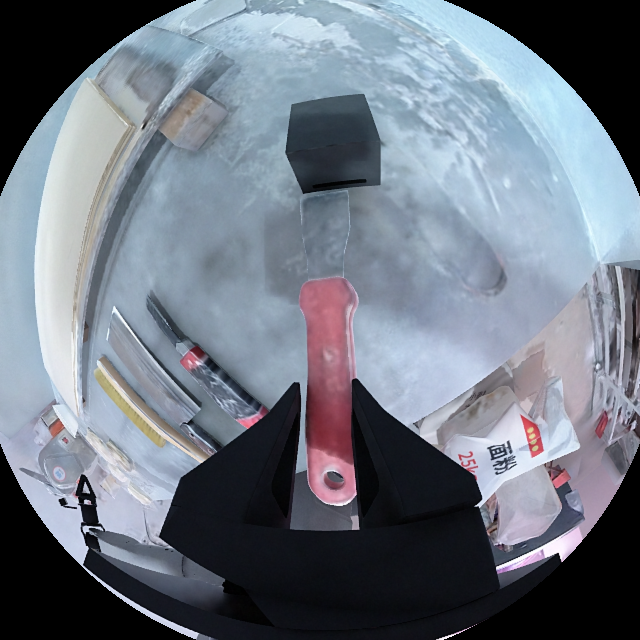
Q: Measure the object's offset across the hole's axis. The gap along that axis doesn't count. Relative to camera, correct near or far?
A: Near
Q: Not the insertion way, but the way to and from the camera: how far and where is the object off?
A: 5.8 mm too far from the camera
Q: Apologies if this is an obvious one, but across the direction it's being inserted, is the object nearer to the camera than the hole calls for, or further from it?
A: further
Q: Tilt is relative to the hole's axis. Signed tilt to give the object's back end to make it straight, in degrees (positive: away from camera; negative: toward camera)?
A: -3°
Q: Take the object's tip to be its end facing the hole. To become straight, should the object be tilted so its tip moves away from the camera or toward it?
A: It should be tilted so its tip moves away from the camera.
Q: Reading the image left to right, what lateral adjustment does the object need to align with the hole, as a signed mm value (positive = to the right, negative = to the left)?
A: +9.6 mm
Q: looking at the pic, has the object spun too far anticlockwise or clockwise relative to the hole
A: anticlockwise
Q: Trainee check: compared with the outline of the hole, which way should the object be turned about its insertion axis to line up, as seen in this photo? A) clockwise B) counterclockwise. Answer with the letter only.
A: A
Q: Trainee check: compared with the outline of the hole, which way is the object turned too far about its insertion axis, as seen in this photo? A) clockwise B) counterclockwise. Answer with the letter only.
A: B
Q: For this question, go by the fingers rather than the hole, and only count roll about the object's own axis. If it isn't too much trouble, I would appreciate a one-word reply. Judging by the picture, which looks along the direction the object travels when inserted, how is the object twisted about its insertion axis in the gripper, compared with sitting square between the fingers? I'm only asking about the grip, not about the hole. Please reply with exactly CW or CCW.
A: CCW
